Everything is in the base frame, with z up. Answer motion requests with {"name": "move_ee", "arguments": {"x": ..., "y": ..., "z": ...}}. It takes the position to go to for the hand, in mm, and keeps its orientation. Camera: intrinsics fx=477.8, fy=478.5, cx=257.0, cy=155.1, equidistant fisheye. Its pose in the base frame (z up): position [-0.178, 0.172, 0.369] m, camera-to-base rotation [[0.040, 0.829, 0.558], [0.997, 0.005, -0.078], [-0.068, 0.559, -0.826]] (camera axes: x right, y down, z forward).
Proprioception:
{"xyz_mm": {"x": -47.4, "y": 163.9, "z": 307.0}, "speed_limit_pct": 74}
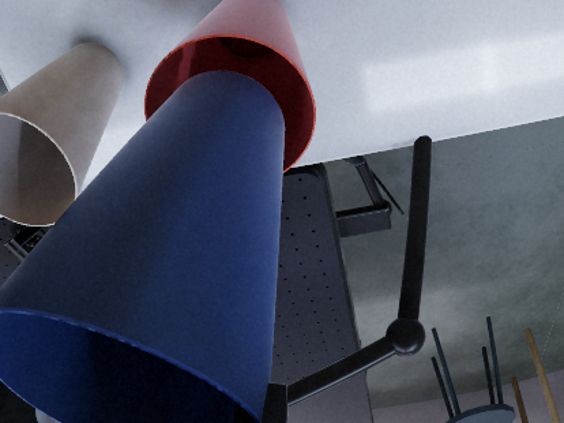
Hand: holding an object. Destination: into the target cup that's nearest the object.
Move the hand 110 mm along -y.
{"name": "move_ee", "arguments": {"x": -47.4, "y": 53.9, "z": 307.0}}

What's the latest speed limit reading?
74%
